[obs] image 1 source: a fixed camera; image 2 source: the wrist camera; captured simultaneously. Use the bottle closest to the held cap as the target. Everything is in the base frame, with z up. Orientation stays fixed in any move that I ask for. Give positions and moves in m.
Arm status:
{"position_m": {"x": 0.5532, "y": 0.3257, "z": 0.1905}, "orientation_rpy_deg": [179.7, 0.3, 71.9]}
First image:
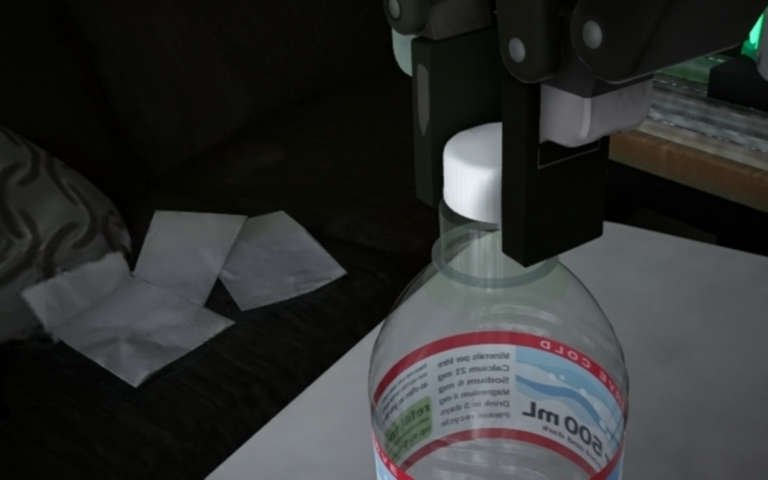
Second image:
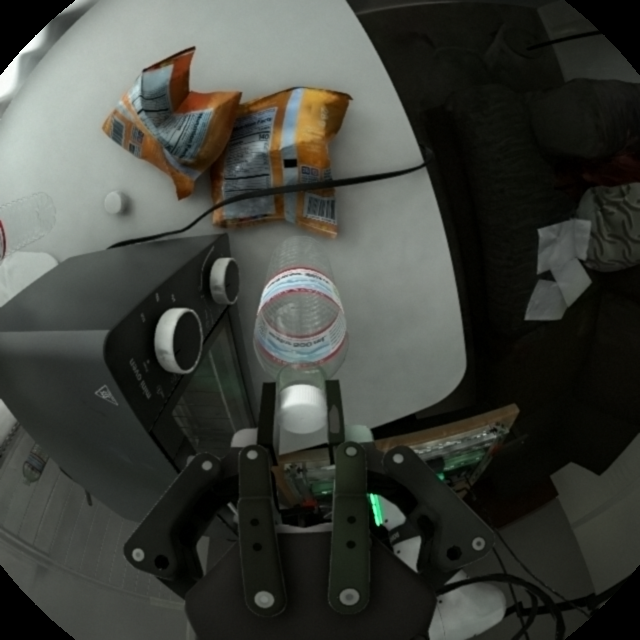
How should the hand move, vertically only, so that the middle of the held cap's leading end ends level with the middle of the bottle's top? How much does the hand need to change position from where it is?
{"x": 0.0000, "y": 0.0000, "z": -0.0129}
